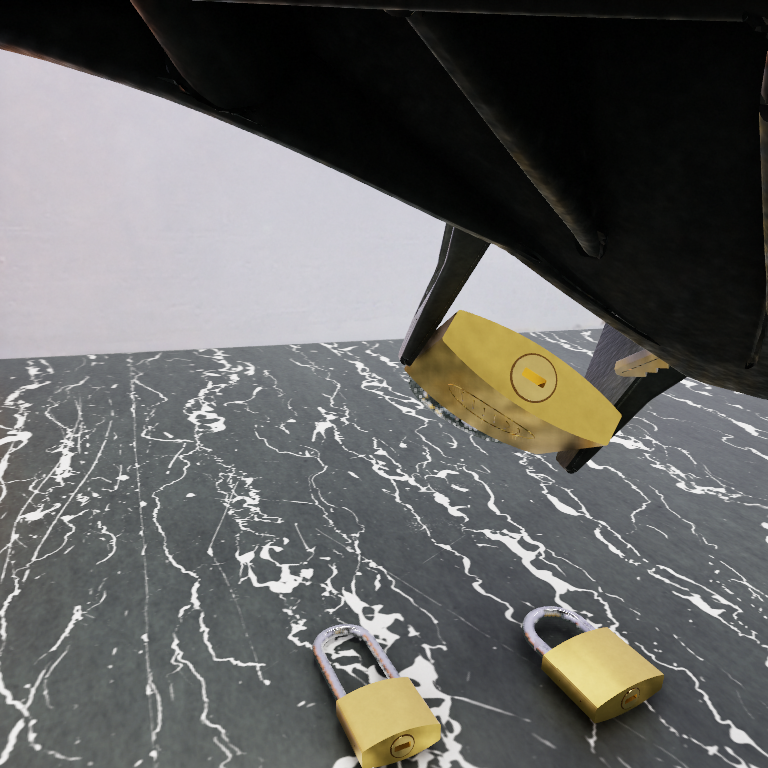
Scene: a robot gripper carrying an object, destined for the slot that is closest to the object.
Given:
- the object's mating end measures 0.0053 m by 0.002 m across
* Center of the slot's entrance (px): (534, 377)
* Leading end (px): (619, 370)
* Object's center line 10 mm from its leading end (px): (650, 359)
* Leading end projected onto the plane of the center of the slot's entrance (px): (542, 394)

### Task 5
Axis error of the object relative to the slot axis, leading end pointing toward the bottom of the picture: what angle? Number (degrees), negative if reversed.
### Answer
2

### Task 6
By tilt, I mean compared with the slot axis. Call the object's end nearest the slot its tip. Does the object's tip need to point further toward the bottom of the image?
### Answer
No

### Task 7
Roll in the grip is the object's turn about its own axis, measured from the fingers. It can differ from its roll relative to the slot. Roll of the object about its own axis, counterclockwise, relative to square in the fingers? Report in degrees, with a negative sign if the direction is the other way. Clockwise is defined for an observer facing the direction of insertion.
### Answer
15

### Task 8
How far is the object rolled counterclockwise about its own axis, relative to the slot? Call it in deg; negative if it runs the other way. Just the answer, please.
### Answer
14

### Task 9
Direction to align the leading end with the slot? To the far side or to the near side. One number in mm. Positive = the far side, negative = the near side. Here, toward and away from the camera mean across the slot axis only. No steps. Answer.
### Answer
-0.5

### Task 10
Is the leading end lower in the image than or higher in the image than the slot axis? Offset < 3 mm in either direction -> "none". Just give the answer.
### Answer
Lower

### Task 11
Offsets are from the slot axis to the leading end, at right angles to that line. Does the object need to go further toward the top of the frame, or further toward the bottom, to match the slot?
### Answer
Further toward the top
